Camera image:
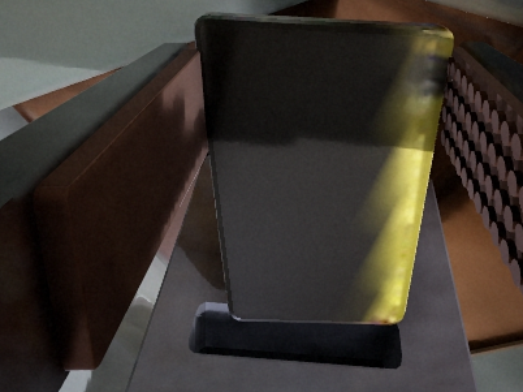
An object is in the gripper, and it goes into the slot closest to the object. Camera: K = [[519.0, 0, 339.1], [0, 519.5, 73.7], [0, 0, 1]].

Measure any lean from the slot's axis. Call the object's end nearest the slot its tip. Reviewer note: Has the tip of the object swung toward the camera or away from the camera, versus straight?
The tip has swung 14° toward the camera.
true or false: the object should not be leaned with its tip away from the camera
false
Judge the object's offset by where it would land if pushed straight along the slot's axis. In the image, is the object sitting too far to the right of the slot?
Yes
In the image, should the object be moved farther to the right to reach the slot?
No
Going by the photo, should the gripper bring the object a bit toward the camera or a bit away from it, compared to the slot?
A bit toward the camera, 3.0 mm.
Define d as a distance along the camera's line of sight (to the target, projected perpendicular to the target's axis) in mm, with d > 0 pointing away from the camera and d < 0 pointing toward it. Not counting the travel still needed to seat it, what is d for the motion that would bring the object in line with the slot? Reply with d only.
-3.0
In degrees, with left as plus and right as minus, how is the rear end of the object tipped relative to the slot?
+7°
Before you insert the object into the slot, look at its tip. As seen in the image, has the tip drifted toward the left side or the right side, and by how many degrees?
The right side, 7 degrees
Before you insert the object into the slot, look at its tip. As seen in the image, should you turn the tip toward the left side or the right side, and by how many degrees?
The left side, 7 degrees
